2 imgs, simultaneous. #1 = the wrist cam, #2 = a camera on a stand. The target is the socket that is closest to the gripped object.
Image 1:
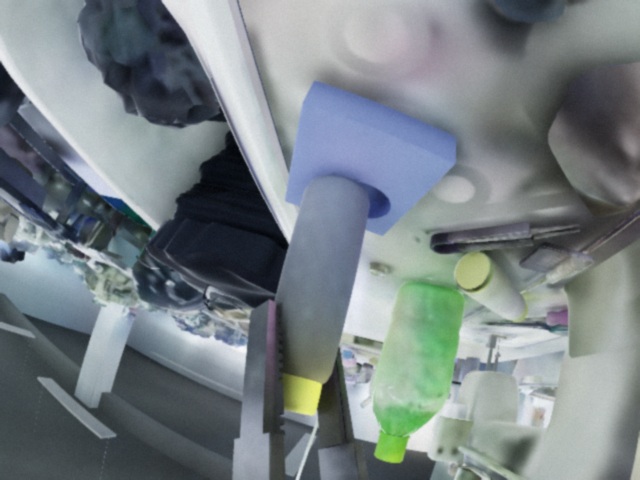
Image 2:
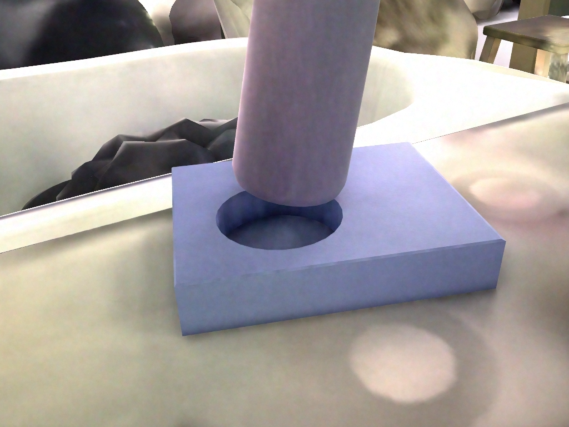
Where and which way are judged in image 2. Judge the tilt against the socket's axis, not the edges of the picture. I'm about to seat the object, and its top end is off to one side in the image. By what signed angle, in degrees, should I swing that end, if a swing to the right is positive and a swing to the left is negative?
-10°

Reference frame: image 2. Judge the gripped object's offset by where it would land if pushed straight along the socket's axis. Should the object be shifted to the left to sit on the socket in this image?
Yes

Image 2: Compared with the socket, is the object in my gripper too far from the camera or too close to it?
It's too far from the camera.

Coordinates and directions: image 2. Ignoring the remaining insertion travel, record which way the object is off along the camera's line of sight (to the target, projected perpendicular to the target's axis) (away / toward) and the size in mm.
Away, 14 mm
